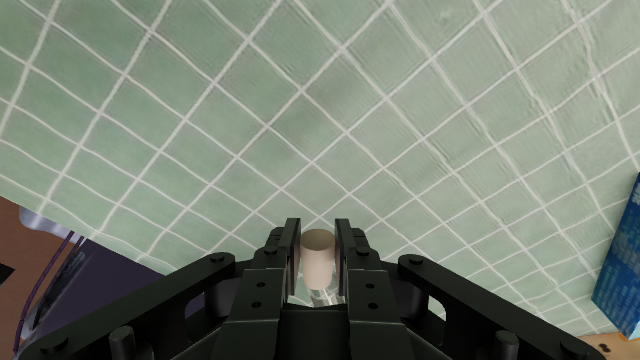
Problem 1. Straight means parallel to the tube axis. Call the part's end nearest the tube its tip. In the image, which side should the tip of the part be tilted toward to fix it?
Right

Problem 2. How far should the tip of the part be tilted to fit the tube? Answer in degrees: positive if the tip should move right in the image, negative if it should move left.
+16°

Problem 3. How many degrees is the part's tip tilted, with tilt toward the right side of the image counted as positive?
-16°

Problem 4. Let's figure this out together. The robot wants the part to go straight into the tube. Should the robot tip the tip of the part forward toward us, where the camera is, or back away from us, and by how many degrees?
Back away from us, 7 degrees.

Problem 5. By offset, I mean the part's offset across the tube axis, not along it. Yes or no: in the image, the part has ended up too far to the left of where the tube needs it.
Yes

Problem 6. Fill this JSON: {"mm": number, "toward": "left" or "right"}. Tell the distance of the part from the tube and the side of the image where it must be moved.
{"mm": 2, "toward": "right"}
